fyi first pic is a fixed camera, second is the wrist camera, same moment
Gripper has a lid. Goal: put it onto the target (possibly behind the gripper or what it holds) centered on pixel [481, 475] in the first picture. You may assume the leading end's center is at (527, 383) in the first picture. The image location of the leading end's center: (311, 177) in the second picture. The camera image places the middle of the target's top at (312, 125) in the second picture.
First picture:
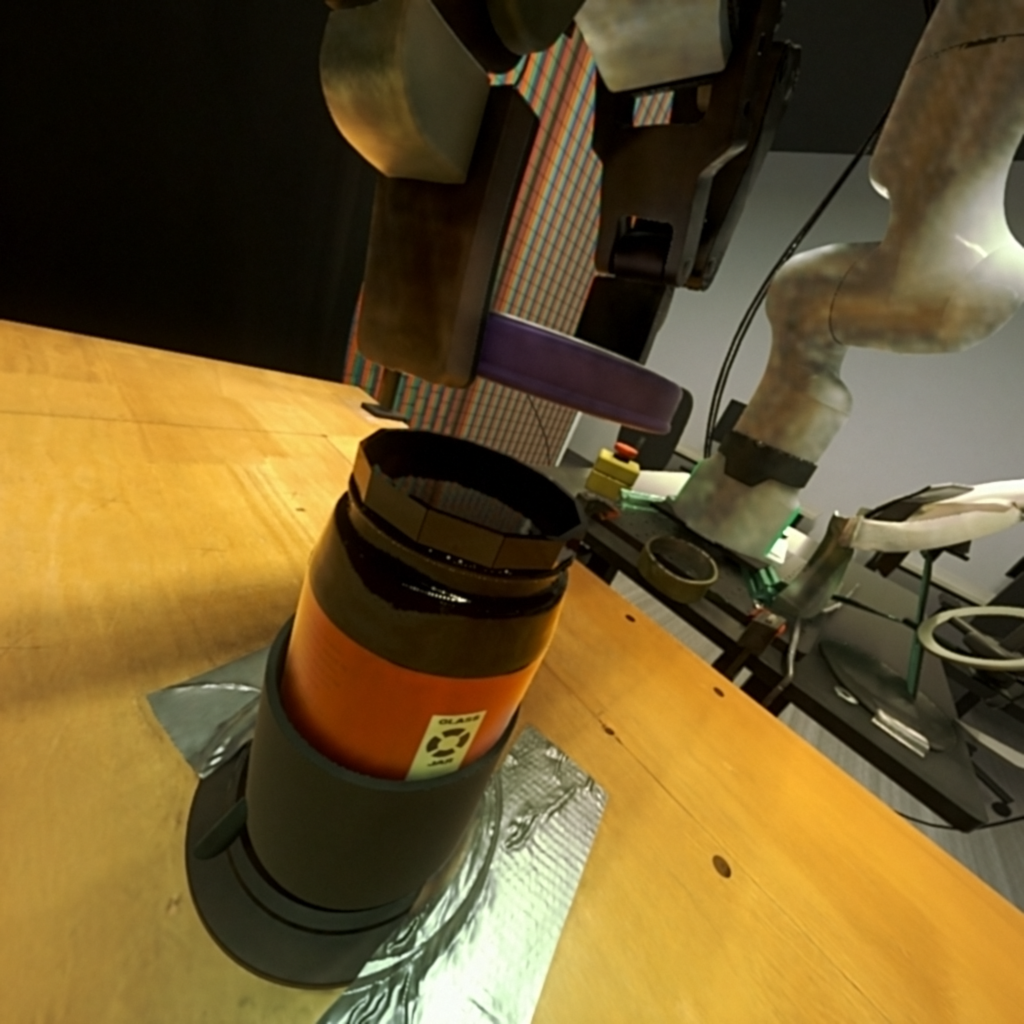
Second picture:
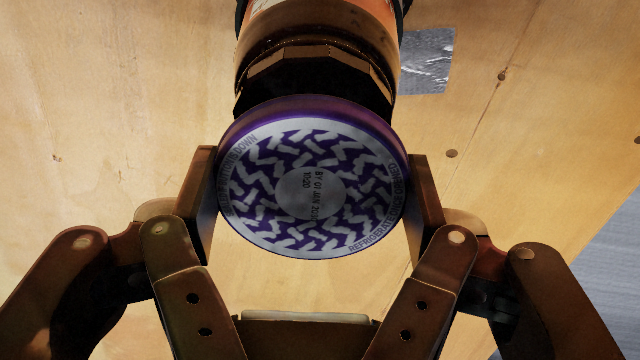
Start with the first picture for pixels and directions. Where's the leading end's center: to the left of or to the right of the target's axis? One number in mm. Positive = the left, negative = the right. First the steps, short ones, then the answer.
Leading end at (527, 383), target at (481, 475)
Gap along the axis ≈ 25.5 mm
Pushed straight on, it lands at (490, 479)
Its miss has a component of 9.9 px to the right
Scale that way ≈ 3.9 px/mm
Offset = 9.9 / 3.9 = 2.5 mm
=> -2.5

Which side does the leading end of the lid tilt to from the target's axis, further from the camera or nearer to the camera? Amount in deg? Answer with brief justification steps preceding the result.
If it were straight, the lid would be seen about 85° from end-on
It's seen about 87° from end-on
Its tail end leans 87 - 85 = 2° further from the camera, so its leading end points nearer to the camera
=> 2 degrees nearer

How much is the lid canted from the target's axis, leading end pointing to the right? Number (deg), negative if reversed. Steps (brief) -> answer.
Leading end at (527, 383)
10 mm back along its center line: (541, 339)
If it were straight, that would be at (544, 340)
The difference has a component of 2.7 px to the left
At about 4.47 px/mm, that's 2.7 / 4.47 = 0.6 mm
Its tail end leans asin(0.6 / 10) = 3° that way, so its leading end points to the right
=> 3

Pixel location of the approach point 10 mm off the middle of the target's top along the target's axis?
(494, 439)

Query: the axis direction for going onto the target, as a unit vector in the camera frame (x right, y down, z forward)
[-0.36, 0.85, 0.38]

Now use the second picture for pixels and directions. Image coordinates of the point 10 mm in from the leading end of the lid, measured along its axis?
(310, 196)

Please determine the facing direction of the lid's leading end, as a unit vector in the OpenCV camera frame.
[0.03, -0.65, 0.76]

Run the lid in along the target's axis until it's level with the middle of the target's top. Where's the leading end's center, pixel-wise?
(314, 130)

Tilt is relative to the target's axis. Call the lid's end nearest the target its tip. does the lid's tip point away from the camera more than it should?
yes
